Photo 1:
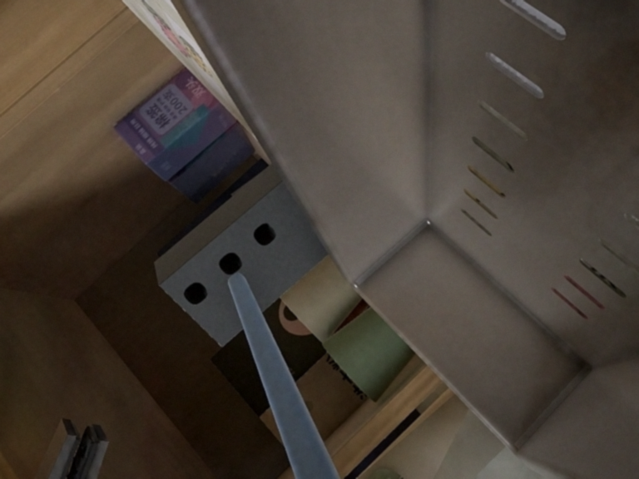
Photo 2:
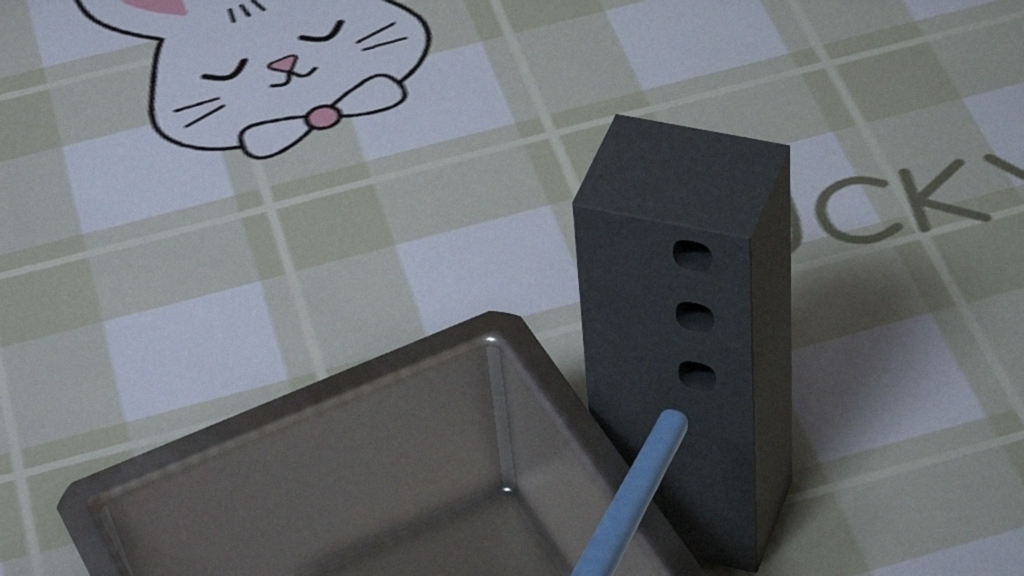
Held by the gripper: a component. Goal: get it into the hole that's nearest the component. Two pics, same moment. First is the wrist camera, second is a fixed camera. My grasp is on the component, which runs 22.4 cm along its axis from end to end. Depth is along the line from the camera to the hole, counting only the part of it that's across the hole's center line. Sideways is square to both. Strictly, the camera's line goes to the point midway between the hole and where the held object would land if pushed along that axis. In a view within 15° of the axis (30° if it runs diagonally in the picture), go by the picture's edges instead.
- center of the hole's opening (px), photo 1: (230, 263)
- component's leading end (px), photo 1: (236, 279)
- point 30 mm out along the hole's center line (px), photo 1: (250, 296)
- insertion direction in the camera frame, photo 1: [-0.34, -0.27, 0.90]
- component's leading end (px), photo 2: (676, 417)
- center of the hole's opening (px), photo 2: (695, 317)
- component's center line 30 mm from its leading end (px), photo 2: (613, 535)
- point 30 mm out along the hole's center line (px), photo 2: (642, 438)
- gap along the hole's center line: 24.1 mm
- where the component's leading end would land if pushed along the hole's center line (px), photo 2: (717, 320)
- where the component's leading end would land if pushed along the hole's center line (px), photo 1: (222, 255)

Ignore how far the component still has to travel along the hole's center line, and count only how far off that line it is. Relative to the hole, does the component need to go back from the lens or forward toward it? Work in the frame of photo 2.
Back from the lens, 1.5 mm.

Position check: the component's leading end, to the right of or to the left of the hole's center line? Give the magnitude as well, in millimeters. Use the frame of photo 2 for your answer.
right, 3.9 mm

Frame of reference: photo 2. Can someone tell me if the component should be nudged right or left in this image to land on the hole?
It should be nudged left.

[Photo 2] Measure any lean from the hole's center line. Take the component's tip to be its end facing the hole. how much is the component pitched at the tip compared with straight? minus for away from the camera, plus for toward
-3°

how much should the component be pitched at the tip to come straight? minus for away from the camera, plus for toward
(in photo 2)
+3°
